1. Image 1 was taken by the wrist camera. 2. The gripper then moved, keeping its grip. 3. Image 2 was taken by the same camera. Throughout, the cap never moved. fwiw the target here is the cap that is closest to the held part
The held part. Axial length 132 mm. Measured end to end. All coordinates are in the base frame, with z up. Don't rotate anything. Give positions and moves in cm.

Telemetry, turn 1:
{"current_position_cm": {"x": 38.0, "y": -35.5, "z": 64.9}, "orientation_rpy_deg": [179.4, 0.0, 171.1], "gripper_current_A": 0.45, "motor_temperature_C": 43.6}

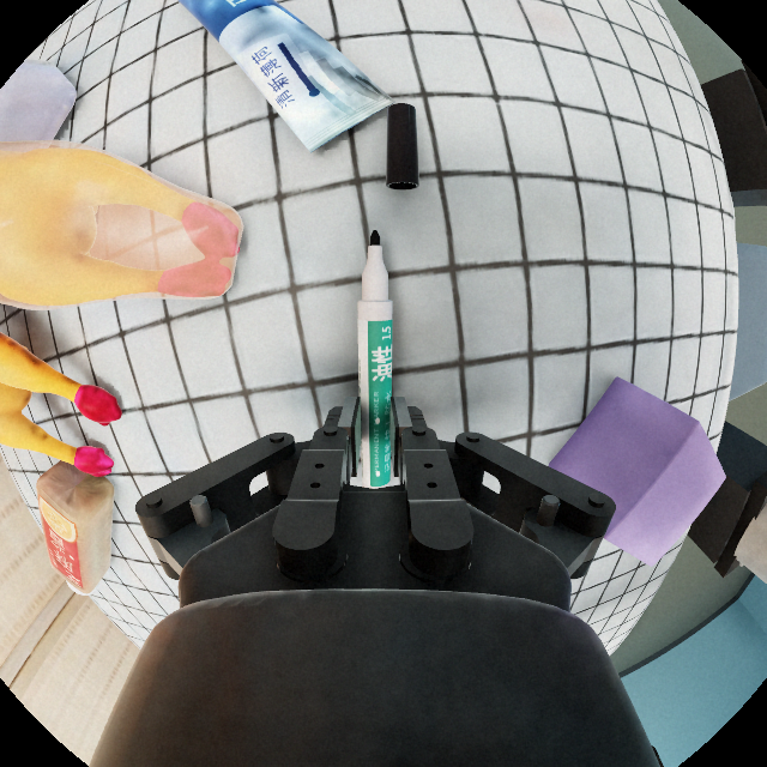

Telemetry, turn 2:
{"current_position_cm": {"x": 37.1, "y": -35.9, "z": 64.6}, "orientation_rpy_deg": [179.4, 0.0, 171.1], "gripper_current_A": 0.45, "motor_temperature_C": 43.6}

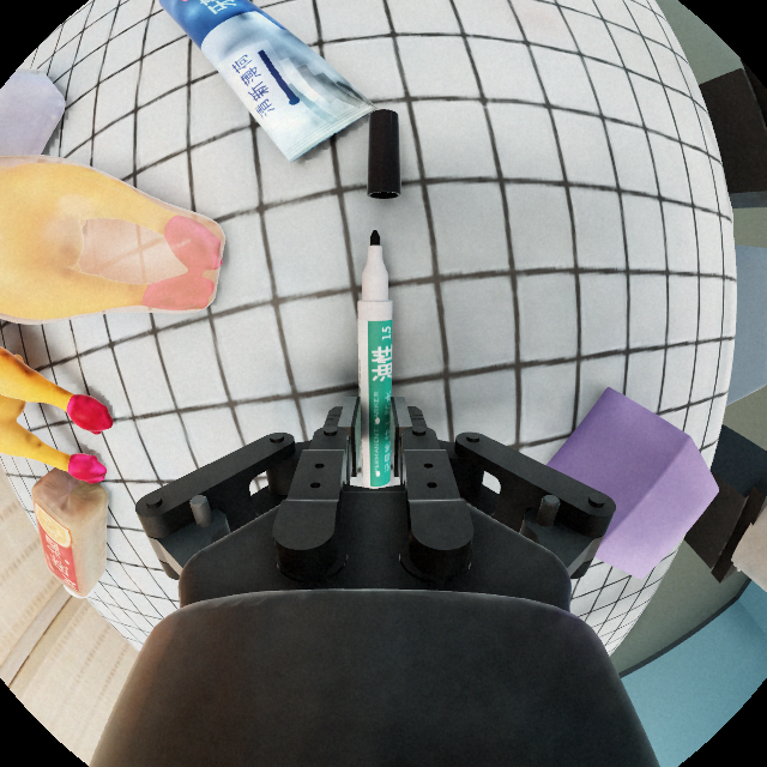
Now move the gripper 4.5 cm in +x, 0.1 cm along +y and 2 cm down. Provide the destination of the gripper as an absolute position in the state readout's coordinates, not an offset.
{"x": 41.6, "y": -35.8, "z": 62.6}
